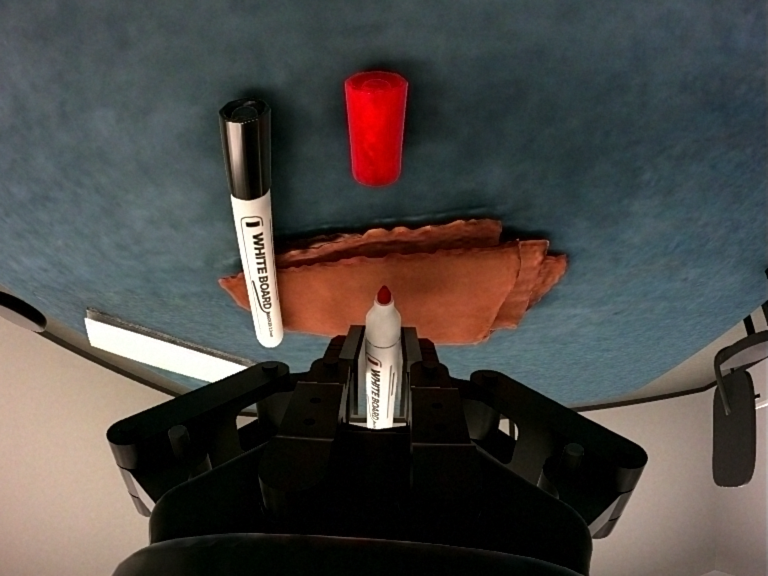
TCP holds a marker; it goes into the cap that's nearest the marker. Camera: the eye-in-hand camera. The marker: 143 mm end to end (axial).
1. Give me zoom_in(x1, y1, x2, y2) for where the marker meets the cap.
zoom_in(280, 120, 520, 360)
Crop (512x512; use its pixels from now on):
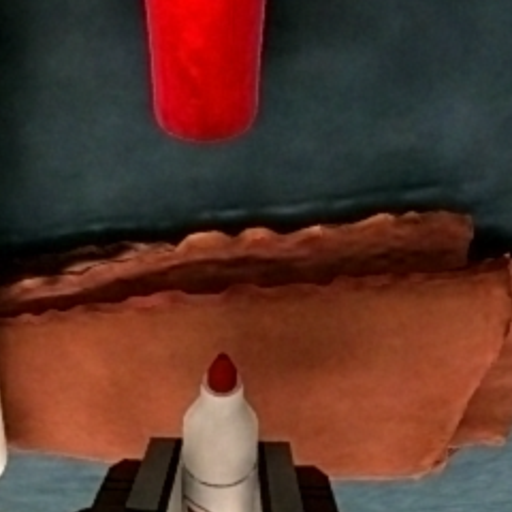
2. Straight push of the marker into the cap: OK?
Not yet. Tilt the marker's tail end 4.9 deg further from the camera, pivoting on its leading end. Move the marker 2.7 mm to the left and 22.8 mm further from the camera. Then slide it straight in.
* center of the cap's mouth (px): (205, 112)
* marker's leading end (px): (222, 356)
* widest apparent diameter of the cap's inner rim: 89 px
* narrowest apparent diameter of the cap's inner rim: 50 px
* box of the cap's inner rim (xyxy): [161, 88, 250, 138]
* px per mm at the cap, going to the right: 6.8
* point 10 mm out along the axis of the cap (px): (205, 164)
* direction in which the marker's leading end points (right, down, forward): [0.02, -0.67, -0.74]
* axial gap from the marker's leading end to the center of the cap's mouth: 29.3 mm
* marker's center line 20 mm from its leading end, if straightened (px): (221, 426)
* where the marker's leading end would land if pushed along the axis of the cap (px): (225, 215)
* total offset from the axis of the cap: 23.0 mm
